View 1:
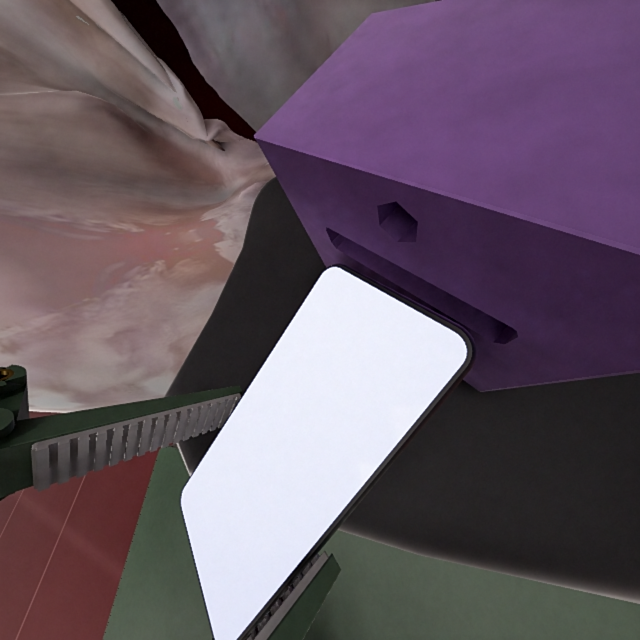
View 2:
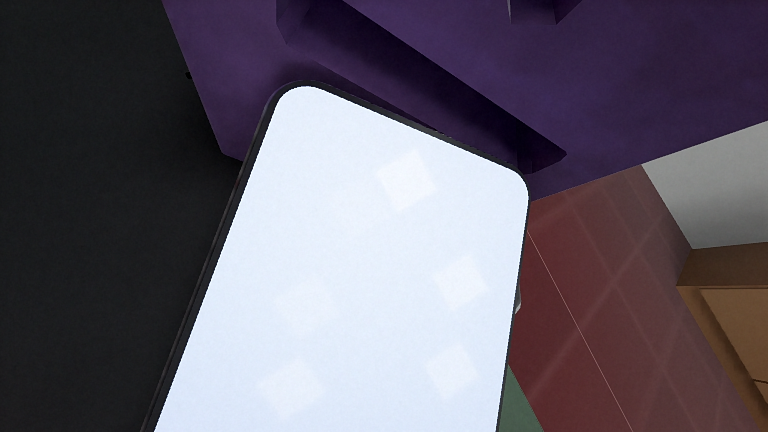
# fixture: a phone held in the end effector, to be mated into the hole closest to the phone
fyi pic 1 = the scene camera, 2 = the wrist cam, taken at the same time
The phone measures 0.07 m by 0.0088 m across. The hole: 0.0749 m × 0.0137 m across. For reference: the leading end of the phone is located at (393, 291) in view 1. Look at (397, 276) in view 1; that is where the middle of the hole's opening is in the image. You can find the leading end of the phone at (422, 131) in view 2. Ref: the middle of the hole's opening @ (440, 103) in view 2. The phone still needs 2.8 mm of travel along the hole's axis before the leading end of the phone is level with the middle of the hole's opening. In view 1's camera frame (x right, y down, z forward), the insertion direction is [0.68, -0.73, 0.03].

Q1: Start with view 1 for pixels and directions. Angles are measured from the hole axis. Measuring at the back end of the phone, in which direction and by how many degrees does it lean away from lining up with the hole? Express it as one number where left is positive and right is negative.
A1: -7°

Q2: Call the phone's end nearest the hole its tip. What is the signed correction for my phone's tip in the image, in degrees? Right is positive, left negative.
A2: 7°

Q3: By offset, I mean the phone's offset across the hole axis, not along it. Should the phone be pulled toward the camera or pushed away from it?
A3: pulled

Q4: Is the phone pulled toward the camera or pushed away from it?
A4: pushed

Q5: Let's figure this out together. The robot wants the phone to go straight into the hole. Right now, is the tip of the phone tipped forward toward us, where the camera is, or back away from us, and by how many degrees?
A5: Forward toward us, 11 degrees.

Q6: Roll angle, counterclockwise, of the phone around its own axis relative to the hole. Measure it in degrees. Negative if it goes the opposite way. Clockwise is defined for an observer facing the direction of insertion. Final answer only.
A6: +5

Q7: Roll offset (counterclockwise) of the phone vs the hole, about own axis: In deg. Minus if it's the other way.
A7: +5
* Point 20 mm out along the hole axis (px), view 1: (360, 316)
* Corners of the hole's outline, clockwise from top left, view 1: (324, 225), (523, 333), (500, 346), (333, 246)
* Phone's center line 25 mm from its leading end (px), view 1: (357, 342)
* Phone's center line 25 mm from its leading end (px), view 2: (400, 223)
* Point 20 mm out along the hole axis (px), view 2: (430, 173)
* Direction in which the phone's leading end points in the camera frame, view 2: [0.24, -0.95, 0.17]
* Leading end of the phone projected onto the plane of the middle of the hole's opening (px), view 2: (423, 123)
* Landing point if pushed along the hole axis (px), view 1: (398, 286)

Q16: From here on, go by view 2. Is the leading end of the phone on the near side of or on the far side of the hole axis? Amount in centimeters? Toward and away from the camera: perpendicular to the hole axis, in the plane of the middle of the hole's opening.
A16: Far side, 0.6 cm
